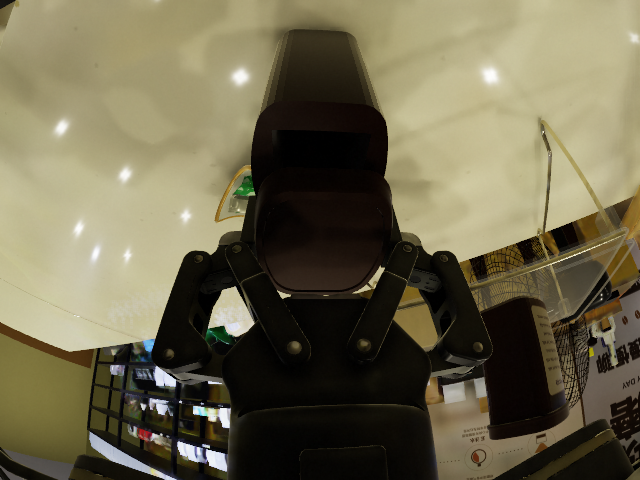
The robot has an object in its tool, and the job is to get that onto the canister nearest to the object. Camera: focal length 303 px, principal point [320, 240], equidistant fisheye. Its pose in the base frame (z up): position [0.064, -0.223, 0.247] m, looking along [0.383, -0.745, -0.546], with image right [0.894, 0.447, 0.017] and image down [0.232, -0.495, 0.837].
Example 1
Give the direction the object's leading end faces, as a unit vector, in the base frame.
[0.02, -0.05, -1.00]

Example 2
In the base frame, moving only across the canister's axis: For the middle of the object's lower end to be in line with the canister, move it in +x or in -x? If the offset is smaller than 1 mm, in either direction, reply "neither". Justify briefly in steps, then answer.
Move right ≈ -1.2 mm, along [0.89, 0.46, 0.00]
Move away from the camera ≈ -28.8 mm, along [0.46, -0.89, 0.00]
x: -1.2 × 0.89 + -28.8 × 0.46 = -14.3 mm
Answer: -x

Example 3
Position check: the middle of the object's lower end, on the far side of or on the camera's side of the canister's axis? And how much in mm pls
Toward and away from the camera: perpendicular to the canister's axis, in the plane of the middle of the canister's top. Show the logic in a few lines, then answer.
Leading end at [321, 236], canister at [317, 182]
Gap along the axis ≈ 13.1 mm
Pushed straight on, it lands at [320, 217]
Its miss has a component of 35.2 px away from the camera
Scale that way ≈ 1.22 px/mm
Offset = 35.2 / 1.22 = 28.9 mm
Answer: Far side, 28.9 mm

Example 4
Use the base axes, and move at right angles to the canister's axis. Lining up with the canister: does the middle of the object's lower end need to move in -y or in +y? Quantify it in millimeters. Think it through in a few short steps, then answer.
Move right ≈ -1.2 mm, along [0.89, 0.46, 0.00]
Move away from the camera ≈ -28.8 mm, along [0.46, -0.89, 0.00]
y: -1.2 × 0.46 + -28.8 × -0.89 = 25.1 mm
Answer: +y, 25.1 mm

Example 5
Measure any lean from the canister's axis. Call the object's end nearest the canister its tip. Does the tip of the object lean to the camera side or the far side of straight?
It leans to the far side, by 3°.

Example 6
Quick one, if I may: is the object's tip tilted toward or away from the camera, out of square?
Away

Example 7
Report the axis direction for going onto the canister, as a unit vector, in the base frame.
[0.00, 0.00, -1.00]
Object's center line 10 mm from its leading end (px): [321, 252]
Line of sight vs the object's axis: 53 degrees
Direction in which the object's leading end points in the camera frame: [-0.03, -0.81, 0.59]
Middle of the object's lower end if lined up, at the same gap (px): [318, 202]
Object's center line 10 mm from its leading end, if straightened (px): [321, 252]
